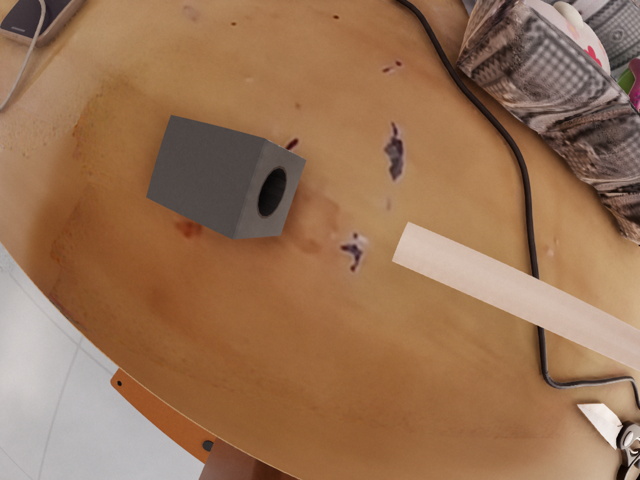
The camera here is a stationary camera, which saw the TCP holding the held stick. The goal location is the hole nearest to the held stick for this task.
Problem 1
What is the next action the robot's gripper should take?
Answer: It's lined up and straight, so guide it straight in.
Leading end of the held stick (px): (399, 241)
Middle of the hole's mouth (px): (272, 192)
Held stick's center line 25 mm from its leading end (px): (489, 277)
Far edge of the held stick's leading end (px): (400, 241)
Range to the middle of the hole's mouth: 9.1 cm
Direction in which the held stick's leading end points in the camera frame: [-0.89, -0.36, 0.28]
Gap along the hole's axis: 37 mm
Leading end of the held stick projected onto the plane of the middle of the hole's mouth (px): (273, 192)
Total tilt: 0°
